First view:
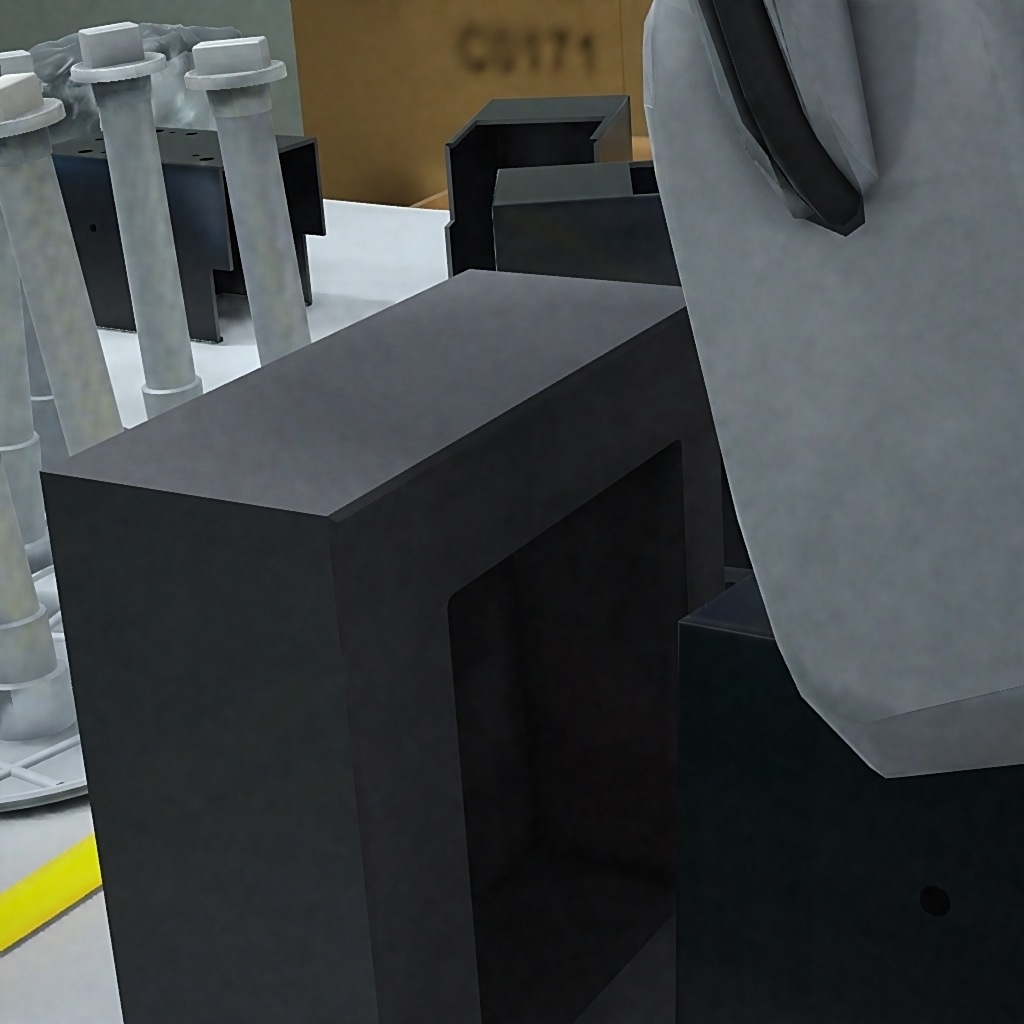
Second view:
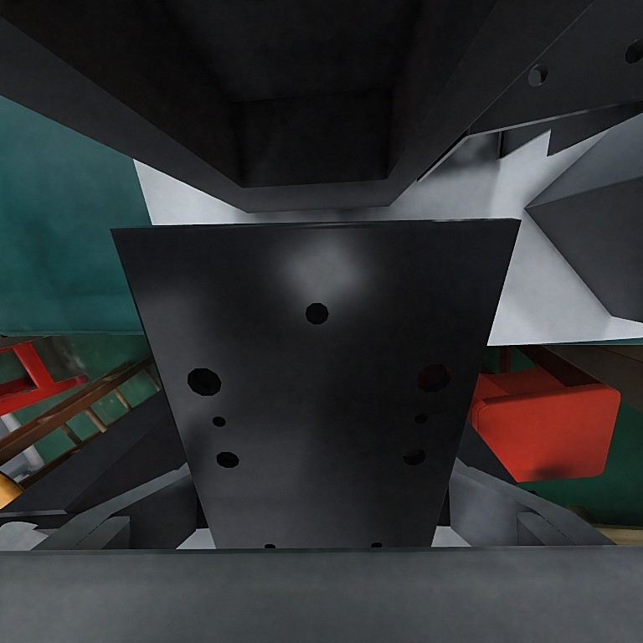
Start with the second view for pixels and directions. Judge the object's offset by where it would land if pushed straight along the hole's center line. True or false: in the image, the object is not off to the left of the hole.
True

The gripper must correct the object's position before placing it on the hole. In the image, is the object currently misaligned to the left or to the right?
To the right

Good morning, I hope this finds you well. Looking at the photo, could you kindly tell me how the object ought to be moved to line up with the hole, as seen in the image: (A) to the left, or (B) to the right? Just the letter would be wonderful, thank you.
A

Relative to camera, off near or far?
Far
